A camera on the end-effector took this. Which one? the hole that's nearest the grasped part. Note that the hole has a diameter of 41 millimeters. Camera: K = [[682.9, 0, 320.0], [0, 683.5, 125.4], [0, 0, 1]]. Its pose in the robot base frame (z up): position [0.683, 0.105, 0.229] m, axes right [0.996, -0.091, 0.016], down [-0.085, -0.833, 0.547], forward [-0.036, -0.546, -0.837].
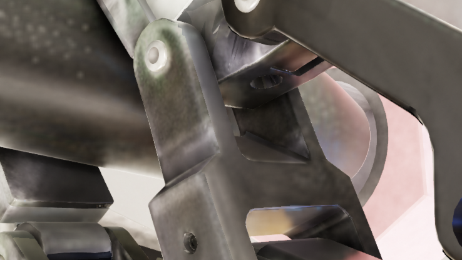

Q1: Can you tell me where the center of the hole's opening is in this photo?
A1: (321, 148)

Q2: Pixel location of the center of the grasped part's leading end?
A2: (337, 144)

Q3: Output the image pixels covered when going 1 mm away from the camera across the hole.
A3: 2.5

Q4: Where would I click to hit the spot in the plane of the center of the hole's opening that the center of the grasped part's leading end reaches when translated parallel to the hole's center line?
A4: (347, 146)

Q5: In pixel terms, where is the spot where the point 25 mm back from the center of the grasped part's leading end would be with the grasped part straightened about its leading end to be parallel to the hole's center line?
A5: (274, 125)

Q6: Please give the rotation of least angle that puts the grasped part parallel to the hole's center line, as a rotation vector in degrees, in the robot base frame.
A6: [1, 0, 1]

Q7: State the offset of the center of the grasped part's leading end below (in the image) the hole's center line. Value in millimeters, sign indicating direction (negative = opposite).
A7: -2.5

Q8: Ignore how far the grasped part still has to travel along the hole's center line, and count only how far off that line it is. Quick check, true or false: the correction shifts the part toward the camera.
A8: False

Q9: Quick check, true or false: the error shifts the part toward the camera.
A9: True

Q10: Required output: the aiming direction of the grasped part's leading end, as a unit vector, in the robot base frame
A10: [0.61, -0.64, -0.47]

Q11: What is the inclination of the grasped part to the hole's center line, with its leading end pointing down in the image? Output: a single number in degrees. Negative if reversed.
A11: 1
